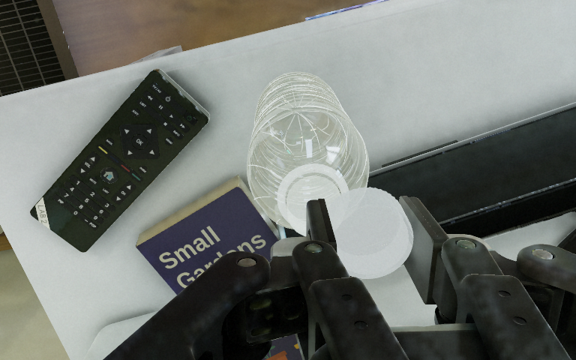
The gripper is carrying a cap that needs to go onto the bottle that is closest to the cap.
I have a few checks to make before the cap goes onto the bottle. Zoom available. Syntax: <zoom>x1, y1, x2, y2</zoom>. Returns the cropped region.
<zoom>230, 100, 460, 330</zoom>
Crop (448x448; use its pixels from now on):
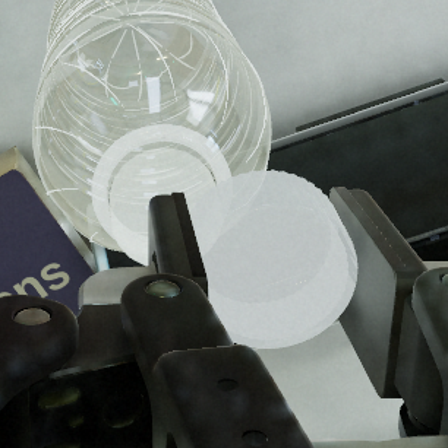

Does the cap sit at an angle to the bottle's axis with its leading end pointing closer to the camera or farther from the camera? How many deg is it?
closer, 1 degree

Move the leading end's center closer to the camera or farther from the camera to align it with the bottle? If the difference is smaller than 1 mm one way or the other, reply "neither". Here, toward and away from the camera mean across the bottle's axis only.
farther

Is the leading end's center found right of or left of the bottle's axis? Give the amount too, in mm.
right, 16.3 mm

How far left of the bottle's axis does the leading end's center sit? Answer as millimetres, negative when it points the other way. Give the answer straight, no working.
-16.3

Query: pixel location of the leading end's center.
(260, 242)

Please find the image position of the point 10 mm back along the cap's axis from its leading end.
(270, 270)

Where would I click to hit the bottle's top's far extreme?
(181, 267)

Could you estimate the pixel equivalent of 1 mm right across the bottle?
4.7

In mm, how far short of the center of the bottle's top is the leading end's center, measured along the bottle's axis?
26.5 mm

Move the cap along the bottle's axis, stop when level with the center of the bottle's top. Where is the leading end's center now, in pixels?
(238, 185)
